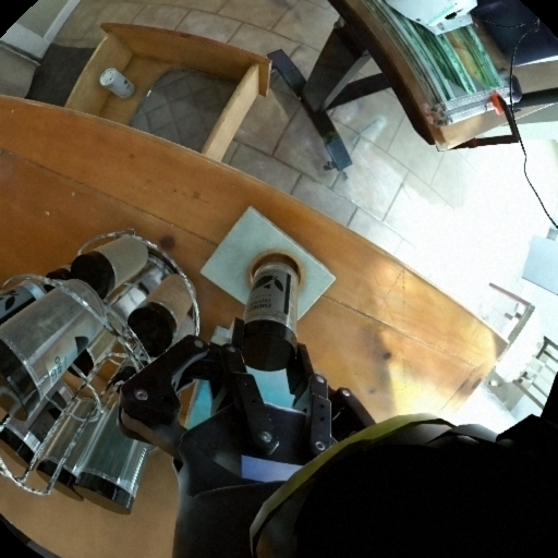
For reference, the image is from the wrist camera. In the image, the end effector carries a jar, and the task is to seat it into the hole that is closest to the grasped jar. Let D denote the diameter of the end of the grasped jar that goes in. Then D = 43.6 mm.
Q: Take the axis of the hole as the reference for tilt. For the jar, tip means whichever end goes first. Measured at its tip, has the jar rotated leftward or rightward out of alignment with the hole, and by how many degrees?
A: Rightward, 12°
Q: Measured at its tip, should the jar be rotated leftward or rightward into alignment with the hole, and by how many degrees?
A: Leftward, 12°
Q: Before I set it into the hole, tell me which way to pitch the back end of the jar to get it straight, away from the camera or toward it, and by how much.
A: Toward the camera by 14°
